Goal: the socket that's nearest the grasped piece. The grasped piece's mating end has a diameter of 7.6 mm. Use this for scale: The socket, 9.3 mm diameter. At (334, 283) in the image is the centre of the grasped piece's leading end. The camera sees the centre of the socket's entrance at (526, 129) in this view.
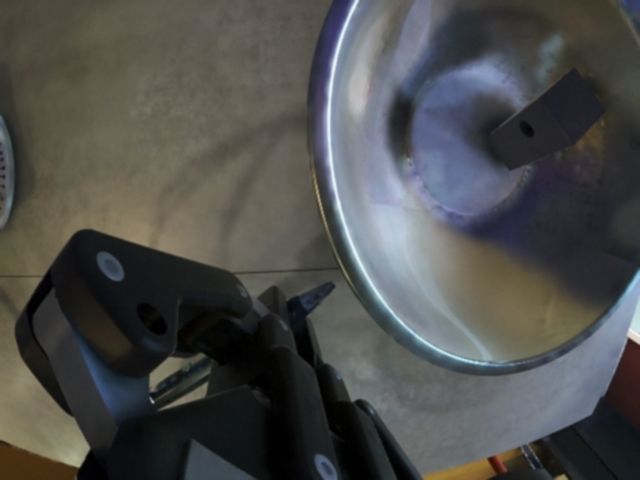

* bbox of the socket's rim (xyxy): [519, 120, 534, 137]
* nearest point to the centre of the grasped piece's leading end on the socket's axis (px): (335, 283)
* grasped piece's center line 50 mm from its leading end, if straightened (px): (244, 349)
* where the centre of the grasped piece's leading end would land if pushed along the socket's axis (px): (529, 125)

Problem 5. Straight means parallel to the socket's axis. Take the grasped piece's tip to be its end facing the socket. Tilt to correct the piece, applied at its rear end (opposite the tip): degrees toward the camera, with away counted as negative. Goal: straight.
5°

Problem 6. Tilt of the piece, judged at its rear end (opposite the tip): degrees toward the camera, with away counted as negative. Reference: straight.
-5°

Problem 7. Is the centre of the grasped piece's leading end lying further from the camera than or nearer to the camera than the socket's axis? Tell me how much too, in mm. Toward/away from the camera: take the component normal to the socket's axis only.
nearer, 4 mm

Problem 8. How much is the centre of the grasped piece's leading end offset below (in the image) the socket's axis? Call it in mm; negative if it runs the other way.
-1
